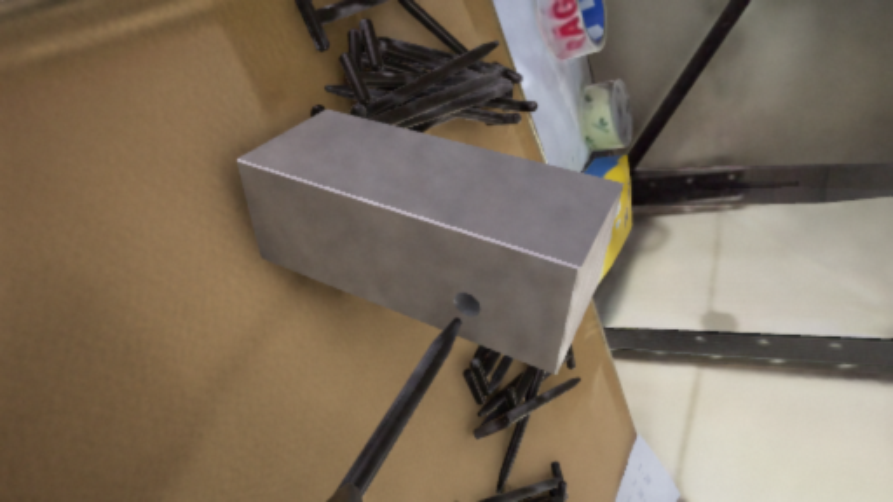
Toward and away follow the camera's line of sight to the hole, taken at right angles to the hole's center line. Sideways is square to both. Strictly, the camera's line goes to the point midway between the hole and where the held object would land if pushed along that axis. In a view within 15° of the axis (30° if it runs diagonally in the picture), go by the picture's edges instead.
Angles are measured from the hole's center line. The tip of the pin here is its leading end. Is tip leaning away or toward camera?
toward

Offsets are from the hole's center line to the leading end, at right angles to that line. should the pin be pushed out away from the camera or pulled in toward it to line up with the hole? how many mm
pulled in toward the camera, 4.3 mm
